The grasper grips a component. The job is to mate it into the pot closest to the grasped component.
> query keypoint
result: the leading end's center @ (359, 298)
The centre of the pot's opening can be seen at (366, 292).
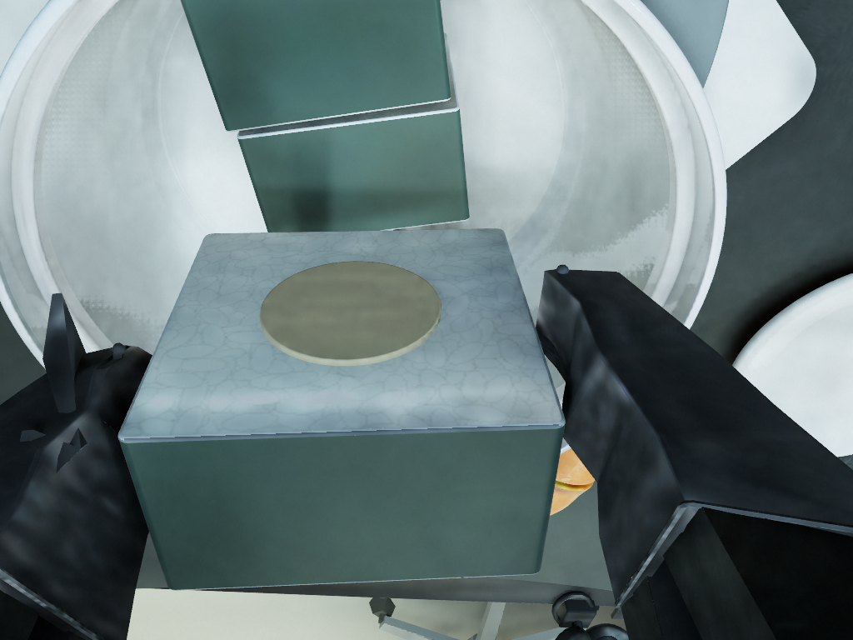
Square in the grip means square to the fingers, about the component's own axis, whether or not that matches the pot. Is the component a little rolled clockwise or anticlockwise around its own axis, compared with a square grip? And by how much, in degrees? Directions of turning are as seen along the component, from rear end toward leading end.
4 degrees clockwise
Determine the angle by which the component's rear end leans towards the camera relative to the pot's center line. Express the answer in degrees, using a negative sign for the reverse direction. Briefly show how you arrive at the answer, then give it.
Leading end at (359, 298)
30 mm back along its center line: (353, 467)
If it were straight, that would be at (351, 488)
The difference has a component of 20.0 px nearer to the camera
At about 6.27 px/mm, that's 20.0 / 6.27 = 3.2 mm
Its rear end leans asin(3.2 / 30) = 6° that way, so its leading end points further from the camera
So: 6
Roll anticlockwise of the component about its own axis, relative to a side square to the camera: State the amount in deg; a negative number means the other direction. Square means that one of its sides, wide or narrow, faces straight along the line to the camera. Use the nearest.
4
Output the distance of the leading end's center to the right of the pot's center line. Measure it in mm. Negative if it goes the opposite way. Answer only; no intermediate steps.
-1.0
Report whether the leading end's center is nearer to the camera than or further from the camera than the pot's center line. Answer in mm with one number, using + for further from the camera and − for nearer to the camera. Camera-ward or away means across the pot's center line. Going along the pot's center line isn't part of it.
-13.7
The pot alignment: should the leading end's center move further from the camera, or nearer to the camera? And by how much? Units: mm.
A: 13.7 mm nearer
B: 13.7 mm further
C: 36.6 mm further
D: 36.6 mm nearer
B
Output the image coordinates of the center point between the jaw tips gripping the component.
(351, 325)
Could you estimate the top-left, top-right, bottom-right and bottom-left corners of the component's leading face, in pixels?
(204, 232), (503, 227), (493, 355), (229, 363)
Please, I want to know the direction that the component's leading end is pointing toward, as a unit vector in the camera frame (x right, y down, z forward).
[-0.06, -0.57, 0.82]
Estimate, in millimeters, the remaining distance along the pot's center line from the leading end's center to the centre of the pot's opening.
18.8 mm
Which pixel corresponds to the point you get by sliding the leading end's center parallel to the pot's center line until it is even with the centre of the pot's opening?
(363, 221)
